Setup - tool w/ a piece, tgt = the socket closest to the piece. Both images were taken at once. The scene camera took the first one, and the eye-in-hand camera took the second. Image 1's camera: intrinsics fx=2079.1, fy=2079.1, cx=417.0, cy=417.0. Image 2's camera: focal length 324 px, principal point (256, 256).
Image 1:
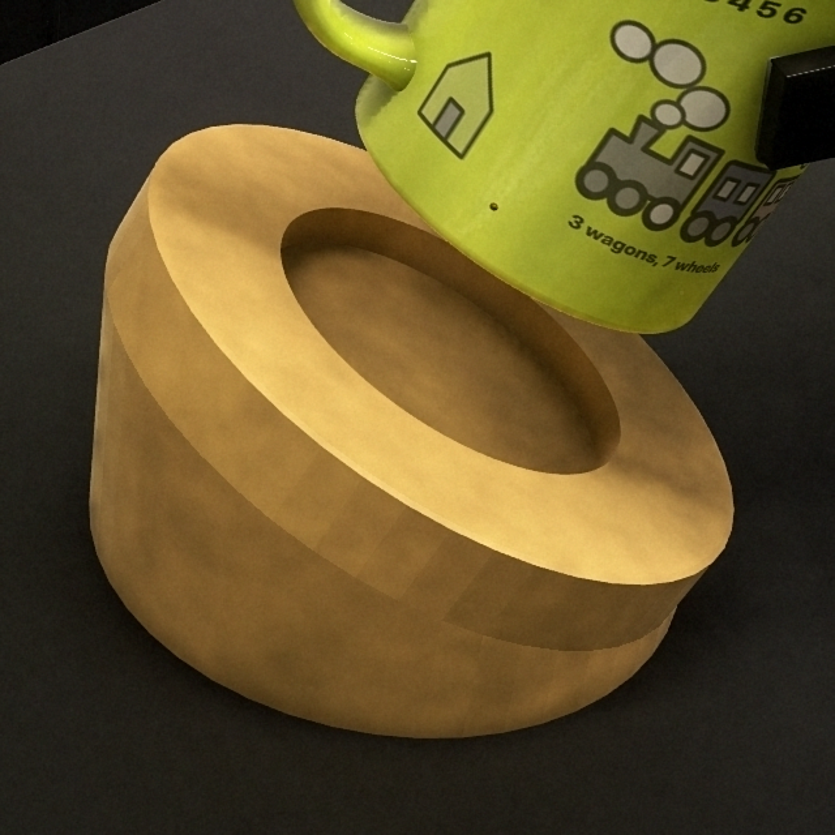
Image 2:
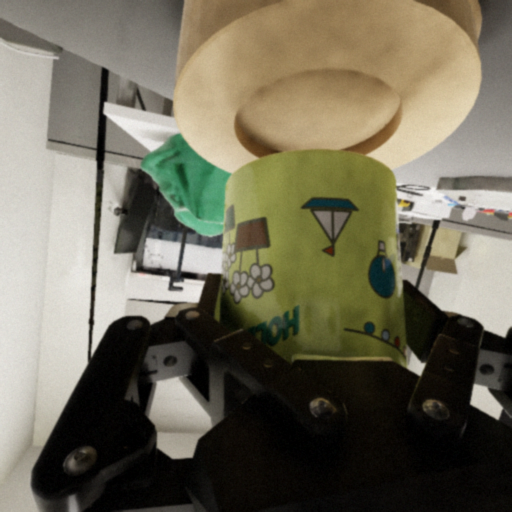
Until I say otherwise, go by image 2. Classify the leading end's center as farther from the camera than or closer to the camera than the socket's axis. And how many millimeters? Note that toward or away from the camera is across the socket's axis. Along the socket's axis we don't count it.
0.4 mm farther
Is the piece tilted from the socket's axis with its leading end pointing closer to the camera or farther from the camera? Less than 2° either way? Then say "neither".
neither
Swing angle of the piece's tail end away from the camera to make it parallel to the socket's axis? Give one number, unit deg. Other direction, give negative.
-1
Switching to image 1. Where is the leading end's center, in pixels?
(525, 205)
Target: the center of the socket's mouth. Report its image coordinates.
(454, 335)
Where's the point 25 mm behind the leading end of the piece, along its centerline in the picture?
(589, 110)
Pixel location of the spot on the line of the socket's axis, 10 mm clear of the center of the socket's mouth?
(479, 300)
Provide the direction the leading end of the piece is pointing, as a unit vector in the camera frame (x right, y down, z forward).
[-0.50, 0.73, 0.46]
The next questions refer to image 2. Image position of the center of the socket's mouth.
(314, 130)
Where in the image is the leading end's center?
(307, 188)
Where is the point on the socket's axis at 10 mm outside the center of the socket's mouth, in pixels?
(314, 147)
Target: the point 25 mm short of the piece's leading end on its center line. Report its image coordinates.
(307, 235)
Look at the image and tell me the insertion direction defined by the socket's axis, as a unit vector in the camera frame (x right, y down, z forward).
[0.03, -0.98, 0.20]
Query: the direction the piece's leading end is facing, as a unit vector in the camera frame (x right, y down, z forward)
[0.02, -0.98, 0.19]
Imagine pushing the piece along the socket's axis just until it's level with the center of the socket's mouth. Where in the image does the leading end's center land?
(306, 131)
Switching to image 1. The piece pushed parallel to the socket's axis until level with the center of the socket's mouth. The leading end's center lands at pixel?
(443, 322)
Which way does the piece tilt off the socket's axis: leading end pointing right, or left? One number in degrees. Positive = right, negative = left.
+1
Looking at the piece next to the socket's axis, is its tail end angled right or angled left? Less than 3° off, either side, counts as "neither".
neither
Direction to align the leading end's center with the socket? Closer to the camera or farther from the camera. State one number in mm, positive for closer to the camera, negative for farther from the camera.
+2.1
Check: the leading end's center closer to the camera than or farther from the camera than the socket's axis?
Farther
